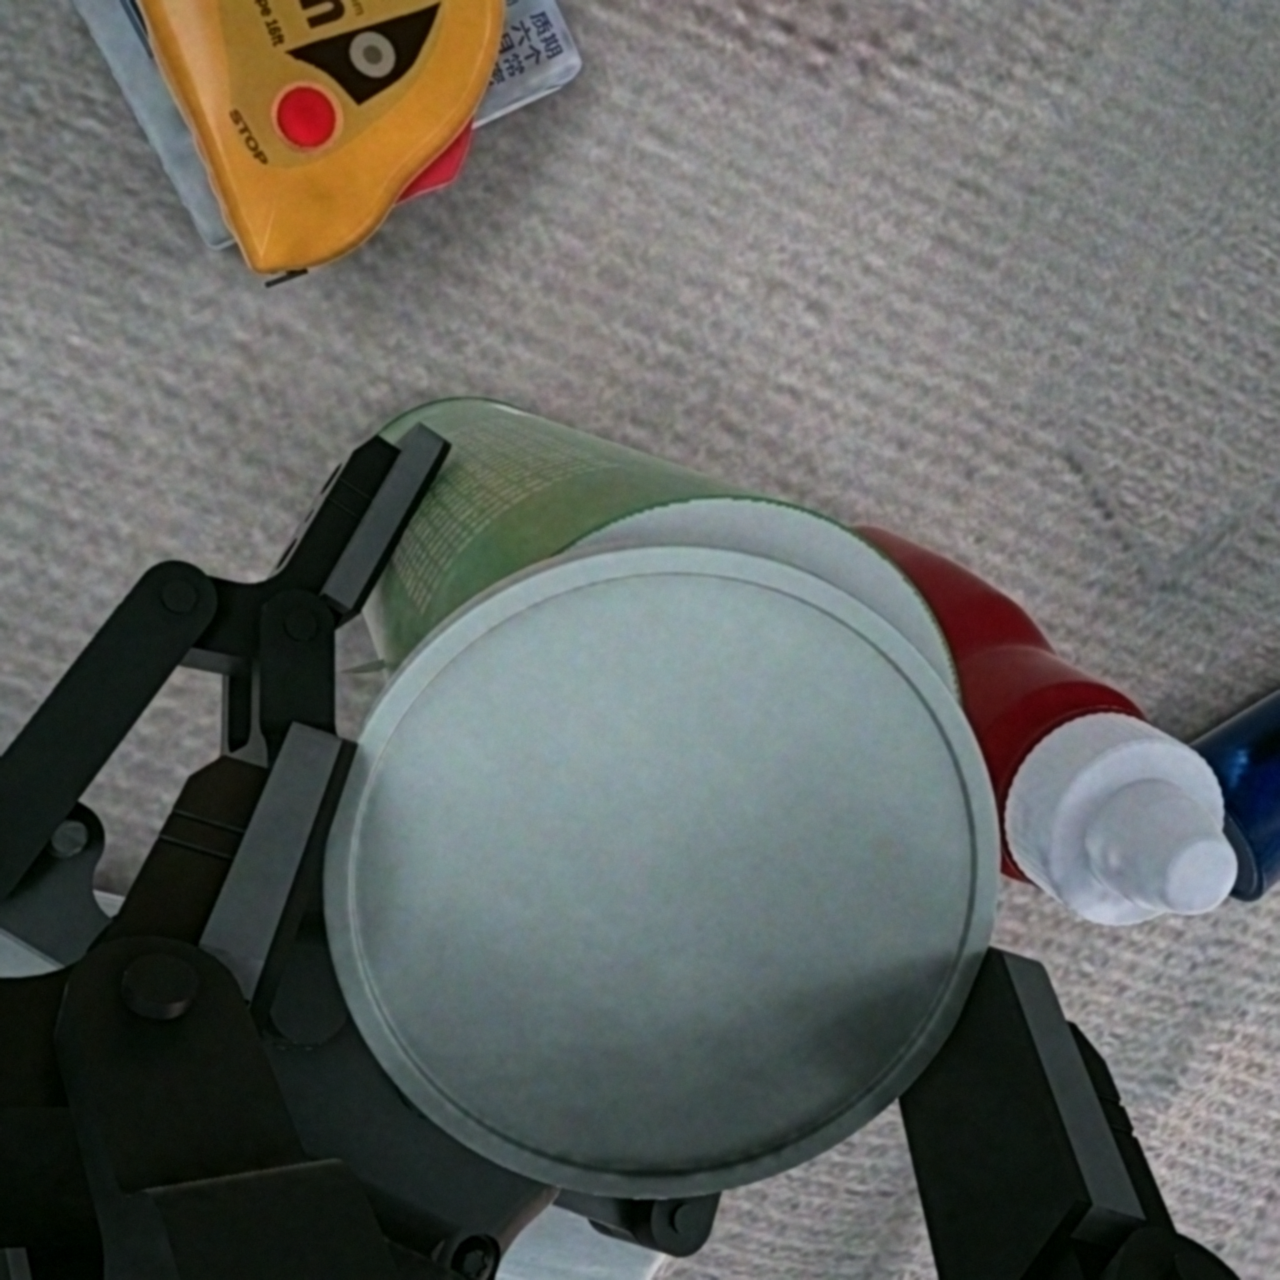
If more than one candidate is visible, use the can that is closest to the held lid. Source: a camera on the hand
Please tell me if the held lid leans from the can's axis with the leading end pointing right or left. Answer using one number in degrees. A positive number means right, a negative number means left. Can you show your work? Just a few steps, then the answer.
Leading end at (660, 860)
10 mm back along its center line: (671, 892)
If it were straight, that would be at (688, 897)
The difference has a component of 16.0 px left
At about 9.65 px/mm, that's 16.0 / 9.65 = 1.7 mm
Its tail end leans asin(1.7 / 10) = 10° that way, so its leading end points right
=> 10

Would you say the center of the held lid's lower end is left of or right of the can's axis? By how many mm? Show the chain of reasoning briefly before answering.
Leading end at (660, 860), can at (712, 771)
Gap along the axis ≈ 17.2 mm
Pushed straight on, it lands at (620, 806)
Its miss has a component of 92.3 px left
Scale that way ≈ 8.14 px/mm
Offset = 92.3 / 8.14 = 11.3 mm
=> left, 11.3 mm

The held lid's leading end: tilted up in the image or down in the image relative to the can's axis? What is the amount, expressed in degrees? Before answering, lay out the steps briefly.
Leading end at (660, 860)
10 mm back along its center line: (671, 892)
If it were straight, that would be at (688, 897)
The difference has a component of 6.1 px up in the image
At about 9.32 px/mm, that's 6.1 / 9.32 = 0.7 mm
Its tail end leans asin(0.7 / 10) = 4° that way, so its leading end points down in the image
=> down, 4 deg
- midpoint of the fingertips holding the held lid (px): (645, 912)
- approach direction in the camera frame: [-0.26, -0.23, 0.94]
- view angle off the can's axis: 26 deg
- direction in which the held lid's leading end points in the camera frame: [-0.10, -0.17, 0.98]
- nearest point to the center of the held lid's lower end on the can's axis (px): (761, 820)
